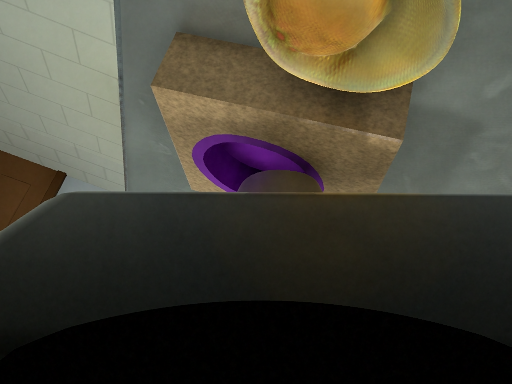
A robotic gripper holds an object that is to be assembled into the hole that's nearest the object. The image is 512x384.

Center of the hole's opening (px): (256, 175)
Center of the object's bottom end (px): (279, 187)
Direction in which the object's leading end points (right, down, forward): [0.02, -0.89, 0.46]
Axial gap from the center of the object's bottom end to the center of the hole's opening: 9 mm
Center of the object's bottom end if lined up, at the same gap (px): (250, 193)
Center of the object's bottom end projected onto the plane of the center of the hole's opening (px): (285, 167)
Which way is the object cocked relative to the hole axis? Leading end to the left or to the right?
Left
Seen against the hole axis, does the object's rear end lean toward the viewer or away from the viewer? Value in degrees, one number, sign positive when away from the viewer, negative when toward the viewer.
-4.1
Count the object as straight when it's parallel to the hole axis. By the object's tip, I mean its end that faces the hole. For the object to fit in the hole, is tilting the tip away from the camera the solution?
No
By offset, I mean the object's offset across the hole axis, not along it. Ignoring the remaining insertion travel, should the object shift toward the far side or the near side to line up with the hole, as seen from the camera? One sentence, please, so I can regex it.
It should shift toward the far side.
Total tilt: 15.3 degrees
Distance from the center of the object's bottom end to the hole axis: 18 mm
